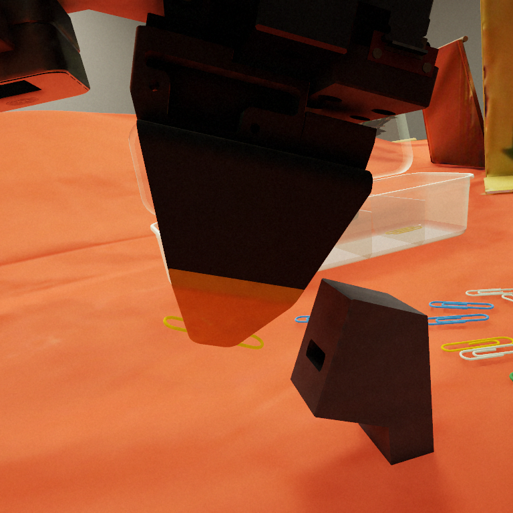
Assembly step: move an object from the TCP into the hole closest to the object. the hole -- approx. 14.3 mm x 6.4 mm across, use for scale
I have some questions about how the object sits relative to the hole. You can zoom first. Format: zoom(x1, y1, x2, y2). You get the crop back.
zoom(210, 290, 350, 430)
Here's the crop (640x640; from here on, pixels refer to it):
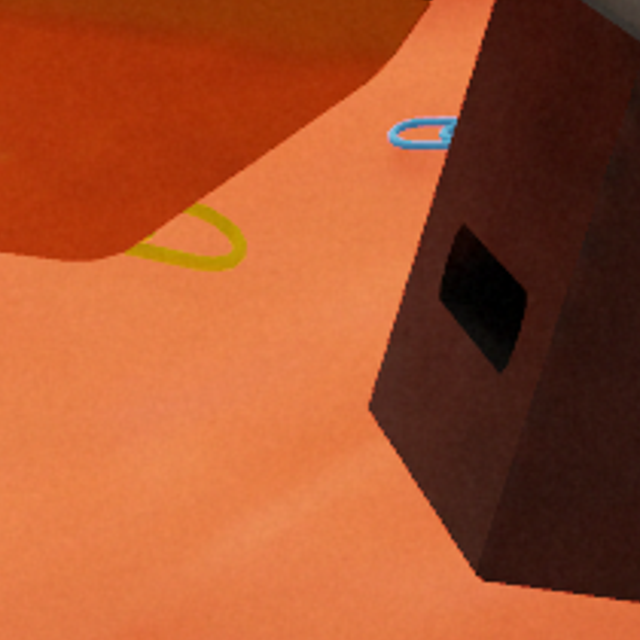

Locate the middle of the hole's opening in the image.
(481, 295)

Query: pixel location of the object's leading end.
(246, 246)

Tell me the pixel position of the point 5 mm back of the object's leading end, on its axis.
(183, 232)

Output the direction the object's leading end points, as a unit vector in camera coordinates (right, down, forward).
[0.94, 0.25, 0.23]

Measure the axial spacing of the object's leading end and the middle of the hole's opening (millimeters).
16 mm

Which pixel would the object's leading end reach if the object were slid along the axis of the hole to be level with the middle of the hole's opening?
(436, 280)

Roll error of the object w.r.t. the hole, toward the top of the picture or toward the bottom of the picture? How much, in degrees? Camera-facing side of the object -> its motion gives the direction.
down, 10°

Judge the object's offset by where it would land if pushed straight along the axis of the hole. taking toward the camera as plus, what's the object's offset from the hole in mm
-8 mm

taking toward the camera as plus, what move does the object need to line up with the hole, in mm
+8 mm

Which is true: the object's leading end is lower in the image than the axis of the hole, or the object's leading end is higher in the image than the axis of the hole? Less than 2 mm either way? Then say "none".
none

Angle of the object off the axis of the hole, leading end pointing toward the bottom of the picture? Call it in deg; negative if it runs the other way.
+2
